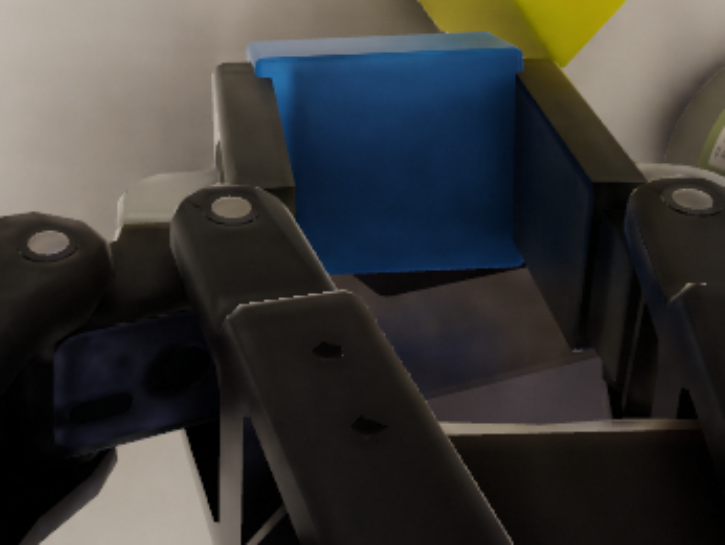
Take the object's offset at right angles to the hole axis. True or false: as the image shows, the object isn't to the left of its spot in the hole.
False
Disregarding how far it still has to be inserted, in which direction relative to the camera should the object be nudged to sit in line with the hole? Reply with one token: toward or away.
away
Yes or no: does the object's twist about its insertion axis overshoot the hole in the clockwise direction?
Yes
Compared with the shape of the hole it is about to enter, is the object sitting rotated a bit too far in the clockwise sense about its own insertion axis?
Yes
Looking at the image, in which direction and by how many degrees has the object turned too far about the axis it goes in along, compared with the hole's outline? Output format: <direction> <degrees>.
clockwise 19
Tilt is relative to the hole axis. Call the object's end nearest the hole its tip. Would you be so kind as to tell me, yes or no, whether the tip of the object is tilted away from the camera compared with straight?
No
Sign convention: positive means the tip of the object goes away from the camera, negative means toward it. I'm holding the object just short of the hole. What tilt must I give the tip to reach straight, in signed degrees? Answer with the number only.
4
